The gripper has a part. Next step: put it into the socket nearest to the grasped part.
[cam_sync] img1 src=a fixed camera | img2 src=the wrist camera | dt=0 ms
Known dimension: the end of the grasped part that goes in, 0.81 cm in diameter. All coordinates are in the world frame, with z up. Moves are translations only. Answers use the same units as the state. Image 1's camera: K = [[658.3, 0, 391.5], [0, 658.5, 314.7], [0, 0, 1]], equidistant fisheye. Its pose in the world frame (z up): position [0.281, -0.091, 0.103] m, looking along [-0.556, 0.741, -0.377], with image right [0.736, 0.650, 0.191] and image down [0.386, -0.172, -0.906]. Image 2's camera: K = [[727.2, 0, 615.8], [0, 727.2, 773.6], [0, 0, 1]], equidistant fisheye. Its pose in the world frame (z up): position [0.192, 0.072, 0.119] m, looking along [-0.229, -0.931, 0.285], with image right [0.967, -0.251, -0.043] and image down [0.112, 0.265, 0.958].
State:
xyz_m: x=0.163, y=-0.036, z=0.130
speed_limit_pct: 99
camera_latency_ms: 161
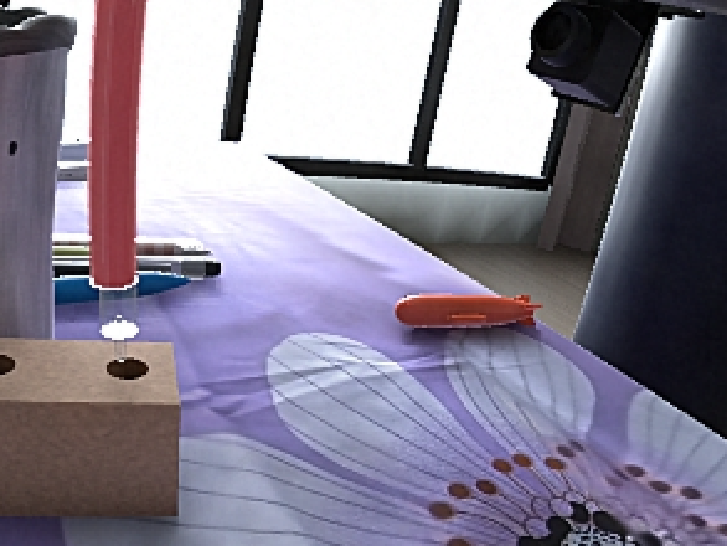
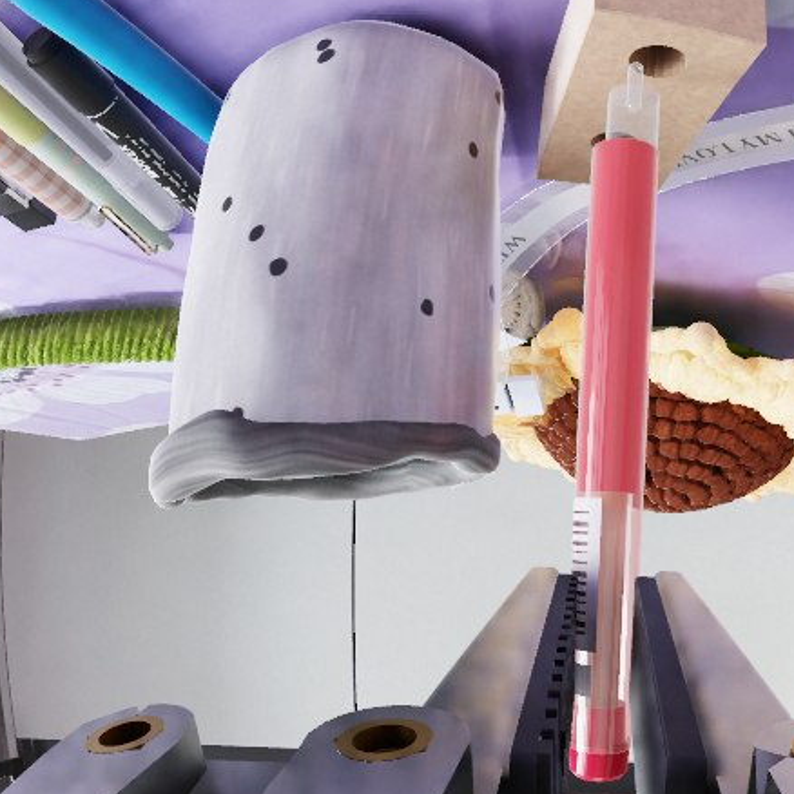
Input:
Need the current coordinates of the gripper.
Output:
x=0.163, y=-0.036, z=0.130

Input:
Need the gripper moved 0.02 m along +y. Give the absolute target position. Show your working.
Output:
Now at x=0.163, y=-0.036, z=0.130
Move by x=0.000, y=0.020, z=0.000
x: 0.163 + 0.000 = 0.163
y: -0.036 + 0.020 = -0.016
z: 0.130 + 0.000 = 0.130
=> x=0.163, y=-0.016, z=0.130
